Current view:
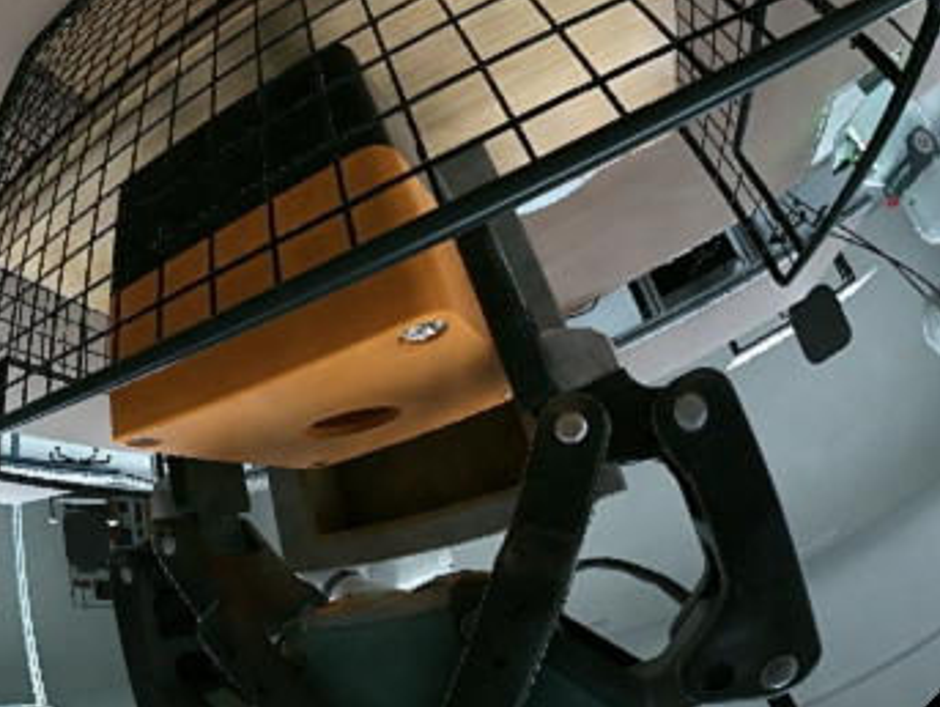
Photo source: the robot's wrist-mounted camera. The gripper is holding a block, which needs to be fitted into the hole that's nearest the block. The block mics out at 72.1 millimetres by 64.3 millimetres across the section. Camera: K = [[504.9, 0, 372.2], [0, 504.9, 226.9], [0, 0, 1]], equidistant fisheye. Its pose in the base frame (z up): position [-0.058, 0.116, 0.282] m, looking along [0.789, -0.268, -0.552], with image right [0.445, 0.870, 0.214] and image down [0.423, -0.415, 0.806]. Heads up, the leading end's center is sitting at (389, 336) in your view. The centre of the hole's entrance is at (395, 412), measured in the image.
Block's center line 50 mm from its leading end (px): (295, 279)
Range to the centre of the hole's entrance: 16.9 cm
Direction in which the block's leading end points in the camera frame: [0.45, 0.42, 0.79]
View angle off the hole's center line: 25°
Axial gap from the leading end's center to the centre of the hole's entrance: 18 mm
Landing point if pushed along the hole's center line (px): (411, 348)
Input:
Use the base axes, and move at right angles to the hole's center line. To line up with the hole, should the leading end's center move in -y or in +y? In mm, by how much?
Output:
-y, 11 mm
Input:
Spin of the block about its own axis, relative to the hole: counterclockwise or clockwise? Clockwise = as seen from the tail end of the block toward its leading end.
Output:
Counterclockwise
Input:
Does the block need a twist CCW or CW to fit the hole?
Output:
It needs a 2° twist CW.
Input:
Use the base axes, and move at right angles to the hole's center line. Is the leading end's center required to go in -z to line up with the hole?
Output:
No
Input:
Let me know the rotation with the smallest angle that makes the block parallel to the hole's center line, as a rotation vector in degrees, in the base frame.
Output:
[0, 0, 0]
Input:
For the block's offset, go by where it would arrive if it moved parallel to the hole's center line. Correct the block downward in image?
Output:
Yes
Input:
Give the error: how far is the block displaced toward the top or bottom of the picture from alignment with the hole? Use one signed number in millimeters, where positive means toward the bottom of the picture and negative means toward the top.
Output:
-22 mm
